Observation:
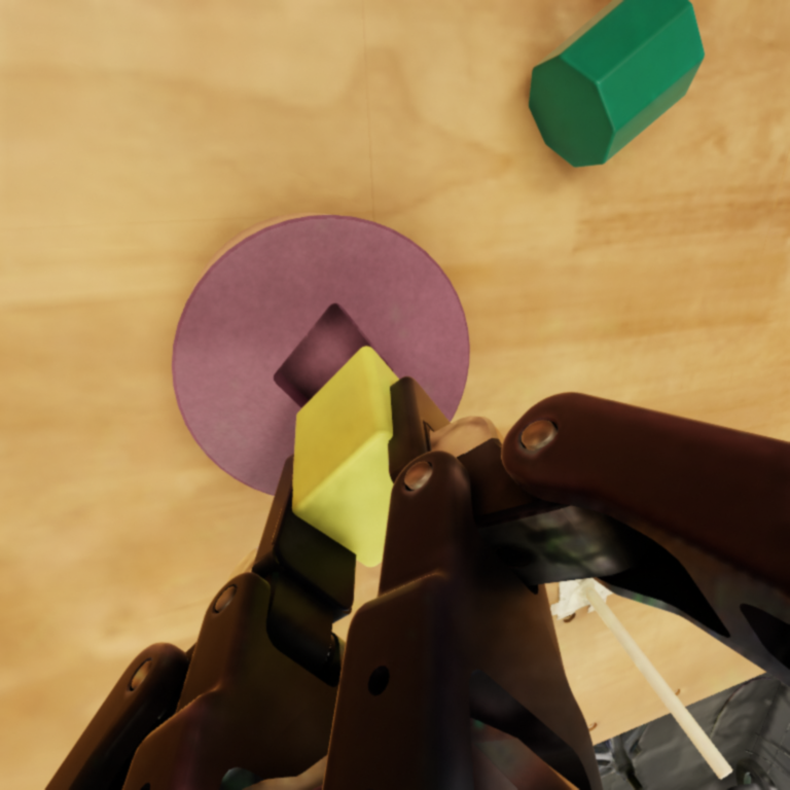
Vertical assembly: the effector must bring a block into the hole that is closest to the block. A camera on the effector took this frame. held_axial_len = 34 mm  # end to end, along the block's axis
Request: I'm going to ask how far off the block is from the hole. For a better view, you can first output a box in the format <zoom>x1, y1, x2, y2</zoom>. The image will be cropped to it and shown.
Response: <zoom>210, 180, 560, 530</zoom>
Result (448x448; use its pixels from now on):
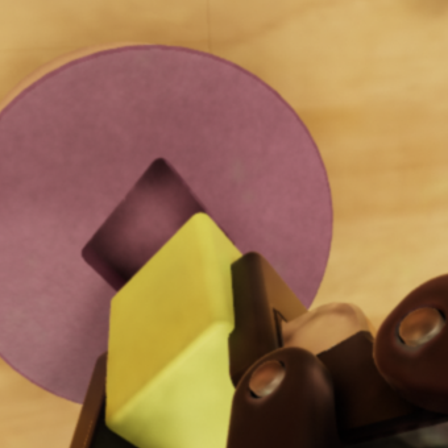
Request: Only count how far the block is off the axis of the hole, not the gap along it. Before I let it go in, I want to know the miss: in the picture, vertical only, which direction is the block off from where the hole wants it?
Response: Down
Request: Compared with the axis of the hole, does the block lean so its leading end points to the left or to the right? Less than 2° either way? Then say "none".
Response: right
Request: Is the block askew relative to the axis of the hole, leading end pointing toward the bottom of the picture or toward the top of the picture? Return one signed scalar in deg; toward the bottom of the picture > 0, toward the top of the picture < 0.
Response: -12.2
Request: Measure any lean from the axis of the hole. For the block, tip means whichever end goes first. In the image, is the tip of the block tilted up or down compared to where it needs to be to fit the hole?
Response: up
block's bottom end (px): [196, 297]
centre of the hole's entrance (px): [161, 248]
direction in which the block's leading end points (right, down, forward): [-0.13, -0.56, 0.82]
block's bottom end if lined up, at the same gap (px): [182, 284]
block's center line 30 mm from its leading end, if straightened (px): [241, 368]
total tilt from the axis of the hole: 16.0°
